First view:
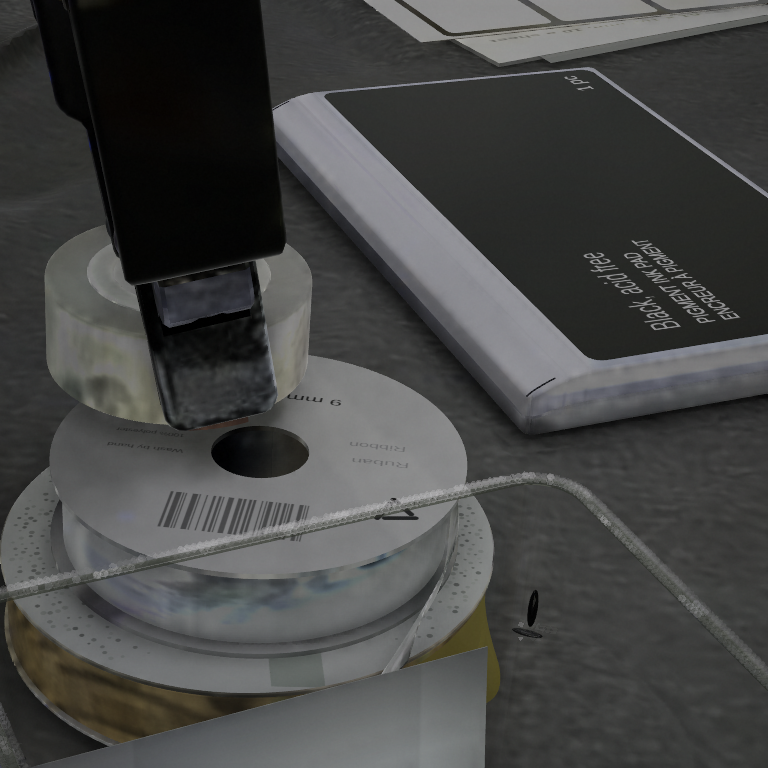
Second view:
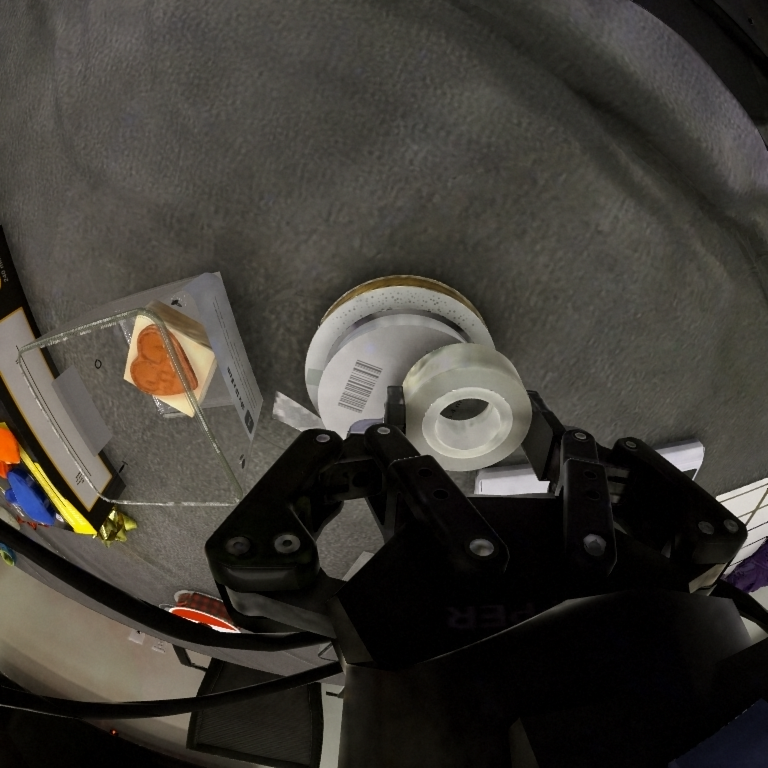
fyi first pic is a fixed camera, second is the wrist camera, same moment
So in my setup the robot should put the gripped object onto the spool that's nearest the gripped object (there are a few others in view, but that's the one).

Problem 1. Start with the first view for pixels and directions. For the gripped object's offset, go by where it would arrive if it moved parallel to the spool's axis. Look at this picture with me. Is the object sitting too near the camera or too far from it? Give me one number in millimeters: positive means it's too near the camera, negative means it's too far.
-20.1 mm
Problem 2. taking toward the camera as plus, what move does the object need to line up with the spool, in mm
+20.1 mm
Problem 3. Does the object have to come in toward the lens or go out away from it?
in
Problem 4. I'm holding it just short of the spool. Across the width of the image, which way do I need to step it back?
To the right.
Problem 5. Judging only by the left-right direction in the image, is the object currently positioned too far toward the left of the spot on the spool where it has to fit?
Yes
